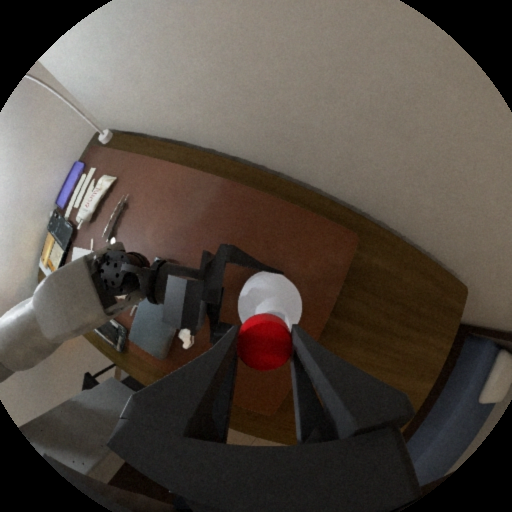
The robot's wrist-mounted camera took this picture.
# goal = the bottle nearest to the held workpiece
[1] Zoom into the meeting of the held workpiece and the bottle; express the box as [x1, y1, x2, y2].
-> [220, 280, 320, 380]
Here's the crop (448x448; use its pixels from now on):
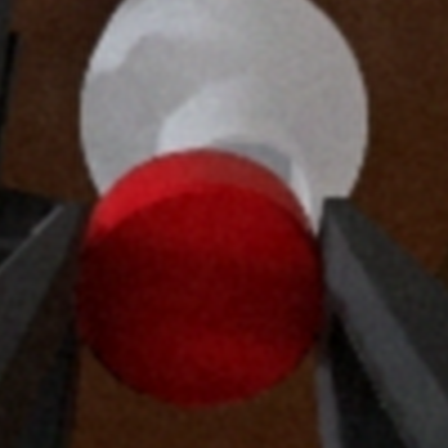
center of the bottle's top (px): (243, 206)
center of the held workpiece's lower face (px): (199, 257)
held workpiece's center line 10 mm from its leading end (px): (200, 286)
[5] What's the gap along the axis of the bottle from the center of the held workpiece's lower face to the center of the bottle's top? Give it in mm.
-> Hard to tell when looking along the axis: probably 19 to 35 mm. A look from the side would help.
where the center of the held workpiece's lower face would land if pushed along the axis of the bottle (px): (198, 208)
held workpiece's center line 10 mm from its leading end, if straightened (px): (200, 281)
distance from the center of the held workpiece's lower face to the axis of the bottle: 7.4 mm
